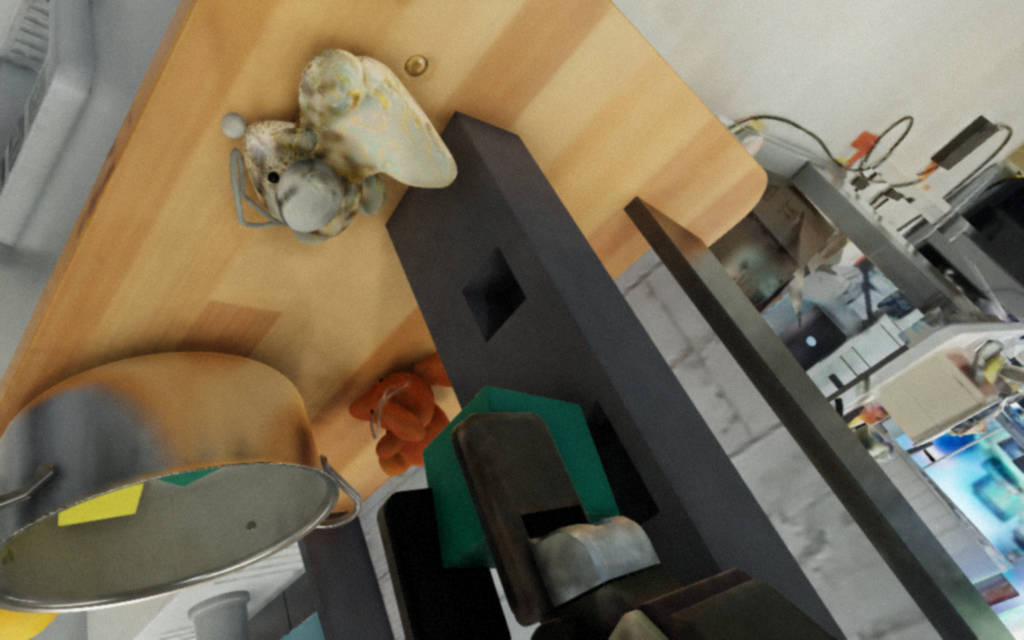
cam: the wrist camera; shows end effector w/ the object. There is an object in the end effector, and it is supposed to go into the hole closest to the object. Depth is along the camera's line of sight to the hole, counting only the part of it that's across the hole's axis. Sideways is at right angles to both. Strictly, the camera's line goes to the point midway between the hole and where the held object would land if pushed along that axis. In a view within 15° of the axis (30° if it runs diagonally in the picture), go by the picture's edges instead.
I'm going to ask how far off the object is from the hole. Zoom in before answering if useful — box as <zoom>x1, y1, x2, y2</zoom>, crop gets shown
<zoom>390, 310, 720, 640</zoom>
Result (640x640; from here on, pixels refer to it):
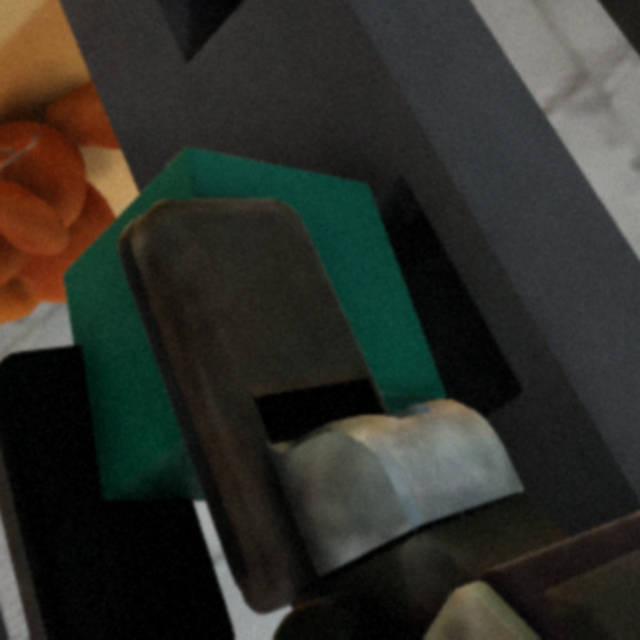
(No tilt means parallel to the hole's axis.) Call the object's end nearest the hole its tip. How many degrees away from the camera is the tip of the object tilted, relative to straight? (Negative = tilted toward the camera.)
-3°
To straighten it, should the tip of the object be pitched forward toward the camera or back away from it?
The tip should be pitched back away from the camera.
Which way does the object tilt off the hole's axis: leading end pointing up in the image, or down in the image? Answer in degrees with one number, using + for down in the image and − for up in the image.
+12
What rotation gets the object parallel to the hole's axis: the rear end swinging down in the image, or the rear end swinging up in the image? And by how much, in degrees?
down, 12°
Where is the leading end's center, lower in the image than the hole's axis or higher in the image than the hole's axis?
higher
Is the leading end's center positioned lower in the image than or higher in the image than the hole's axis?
higher
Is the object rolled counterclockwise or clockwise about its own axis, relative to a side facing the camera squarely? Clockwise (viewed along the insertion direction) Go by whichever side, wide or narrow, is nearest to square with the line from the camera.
counterclockwise
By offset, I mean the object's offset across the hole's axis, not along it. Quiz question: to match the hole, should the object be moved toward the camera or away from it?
Toward it
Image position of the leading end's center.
x=332, y=339
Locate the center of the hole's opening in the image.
x=382, y=335
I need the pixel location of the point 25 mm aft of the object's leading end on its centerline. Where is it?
x=172, y=325
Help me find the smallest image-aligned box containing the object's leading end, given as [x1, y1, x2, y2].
[240, 181, 450, 501]
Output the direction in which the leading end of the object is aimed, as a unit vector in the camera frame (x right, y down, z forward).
[0.79, 0.23, 0.57]
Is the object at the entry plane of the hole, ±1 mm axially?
no
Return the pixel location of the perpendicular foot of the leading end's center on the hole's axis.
x=337, y=344
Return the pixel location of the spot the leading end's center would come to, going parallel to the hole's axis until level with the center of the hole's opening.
x=377, y=330
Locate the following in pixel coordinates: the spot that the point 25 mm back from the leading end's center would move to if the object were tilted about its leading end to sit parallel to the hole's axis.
x=184, y=370
